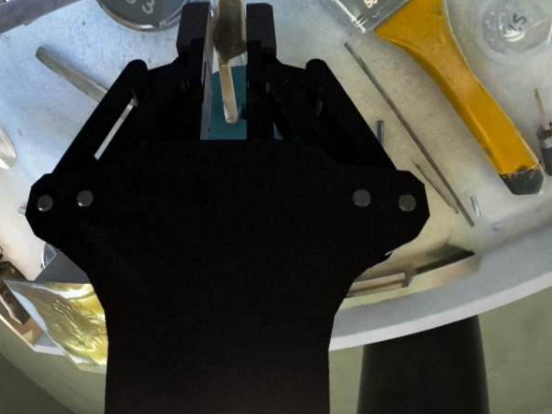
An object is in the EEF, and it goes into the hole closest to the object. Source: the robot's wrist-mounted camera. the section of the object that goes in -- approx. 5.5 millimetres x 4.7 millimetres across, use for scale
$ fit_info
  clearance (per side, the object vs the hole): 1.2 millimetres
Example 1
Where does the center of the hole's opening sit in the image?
[246, 111]

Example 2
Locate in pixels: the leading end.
[231, 118]

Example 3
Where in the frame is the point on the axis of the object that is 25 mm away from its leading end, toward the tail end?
[226, 80]

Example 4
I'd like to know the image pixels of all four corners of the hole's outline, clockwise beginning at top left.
[240, 102], [256, 106], [251, 121], [235, 117]

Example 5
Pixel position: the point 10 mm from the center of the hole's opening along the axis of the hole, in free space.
[246, 98]

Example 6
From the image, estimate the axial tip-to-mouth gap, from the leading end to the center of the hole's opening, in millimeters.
0

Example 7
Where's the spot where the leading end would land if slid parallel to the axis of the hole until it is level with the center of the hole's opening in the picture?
[231, 118]

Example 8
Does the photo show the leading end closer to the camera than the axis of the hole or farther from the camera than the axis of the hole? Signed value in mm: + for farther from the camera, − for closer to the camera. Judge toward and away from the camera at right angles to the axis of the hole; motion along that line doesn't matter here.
-4

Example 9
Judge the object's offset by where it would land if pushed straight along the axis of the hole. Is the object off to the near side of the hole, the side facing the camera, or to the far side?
near

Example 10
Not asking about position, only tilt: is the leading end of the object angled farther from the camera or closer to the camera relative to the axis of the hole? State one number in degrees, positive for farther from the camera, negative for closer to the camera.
-3

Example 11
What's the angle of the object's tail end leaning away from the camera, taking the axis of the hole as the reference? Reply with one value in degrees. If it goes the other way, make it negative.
+3

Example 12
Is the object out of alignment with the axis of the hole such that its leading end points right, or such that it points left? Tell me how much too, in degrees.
4° right

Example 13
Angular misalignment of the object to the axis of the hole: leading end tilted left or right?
Right

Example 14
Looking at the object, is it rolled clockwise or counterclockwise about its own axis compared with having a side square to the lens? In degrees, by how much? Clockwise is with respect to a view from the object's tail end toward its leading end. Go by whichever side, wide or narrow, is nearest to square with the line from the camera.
6° clockwise

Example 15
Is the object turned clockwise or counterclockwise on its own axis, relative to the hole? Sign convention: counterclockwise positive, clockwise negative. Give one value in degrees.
+18

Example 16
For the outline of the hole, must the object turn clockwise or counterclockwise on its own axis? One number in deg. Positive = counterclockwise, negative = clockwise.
-18

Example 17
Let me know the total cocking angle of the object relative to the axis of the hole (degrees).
5
